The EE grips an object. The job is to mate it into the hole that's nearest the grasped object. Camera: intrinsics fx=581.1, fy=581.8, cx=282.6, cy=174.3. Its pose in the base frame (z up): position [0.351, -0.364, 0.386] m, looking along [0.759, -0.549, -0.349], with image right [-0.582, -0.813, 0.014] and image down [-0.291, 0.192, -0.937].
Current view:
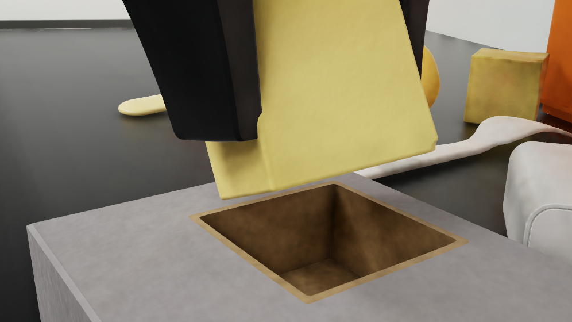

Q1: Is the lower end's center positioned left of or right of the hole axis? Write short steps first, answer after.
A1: Lower end at x=321, y=177, hole at x=323, y=228
Gap along the axis ≈ 11.6 mm
Pushed straight in, it lands at x=319, y=229
Its miss has a component of 3.7 px left
Scale that way ≈ 4.79 px/mm
Offset = 3.7 / 4.79 = 0.8 mm
=> left
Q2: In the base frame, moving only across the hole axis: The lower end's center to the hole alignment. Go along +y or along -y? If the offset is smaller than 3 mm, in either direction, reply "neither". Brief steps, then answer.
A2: Move right ≈ 0.8 mm, along [-0.64, -0.76, 0.00]
Move farther from the camera ≈ 0.5 mm, along [0.76, -0.64, 0.00]
y: 0.8 × -0.76 + 0.5 × -0.64 = -0.9 mm
=> neither
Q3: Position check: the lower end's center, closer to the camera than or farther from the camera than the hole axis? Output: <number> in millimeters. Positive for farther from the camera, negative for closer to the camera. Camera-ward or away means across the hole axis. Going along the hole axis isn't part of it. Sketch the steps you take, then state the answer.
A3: Lower end at x=321, y=177, hole at x=323, y=228
Gap along the axis ≈ 11.6 mm
Pushed straight in, it lands at x=319, y=229
Its miss has a component of 1.0 px closer to the camera
Scale that way ≈ 2.08 px/mm
Offset = 1.0 / 2.08 = 0.5 mm
=> -0.5
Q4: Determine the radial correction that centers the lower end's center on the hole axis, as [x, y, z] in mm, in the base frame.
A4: [-0.1, -0.9, 0.0]
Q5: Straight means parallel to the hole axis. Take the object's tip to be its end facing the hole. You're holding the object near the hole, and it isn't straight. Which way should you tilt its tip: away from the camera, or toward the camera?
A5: away
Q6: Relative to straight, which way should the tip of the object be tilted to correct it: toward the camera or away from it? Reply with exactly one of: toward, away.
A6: away
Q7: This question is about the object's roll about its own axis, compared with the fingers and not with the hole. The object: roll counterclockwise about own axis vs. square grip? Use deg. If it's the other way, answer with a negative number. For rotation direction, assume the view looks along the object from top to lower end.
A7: -13
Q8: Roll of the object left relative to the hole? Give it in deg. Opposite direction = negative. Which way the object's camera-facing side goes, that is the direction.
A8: 12
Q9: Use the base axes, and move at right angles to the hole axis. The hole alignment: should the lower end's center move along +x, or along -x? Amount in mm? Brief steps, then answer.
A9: Move right ≈ 0.8 mm, along [-0.64, -0.76, 0.00]
Move farther from the camera ≈ 0.5 mm, along [0.76, -0.64, 0.00]
x: 0.8 × -0.64 + 0.5 × 0.76 = -0.1 mm
=> 0.1 mm -x
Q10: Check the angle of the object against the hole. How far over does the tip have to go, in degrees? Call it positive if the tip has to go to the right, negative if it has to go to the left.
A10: -16°
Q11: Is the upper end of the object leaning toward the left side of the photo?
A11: Yes
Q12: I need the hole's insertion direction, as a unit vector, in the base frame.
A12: [0.00, 0.00, -1.00]
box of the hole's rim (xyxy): [197, 182, 458, 299]
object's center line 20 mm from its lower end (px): x=298, y=81
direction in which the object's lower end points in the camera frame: [0.24, 0.97, 0.00]
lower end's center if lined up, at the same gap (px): x=325, y=176
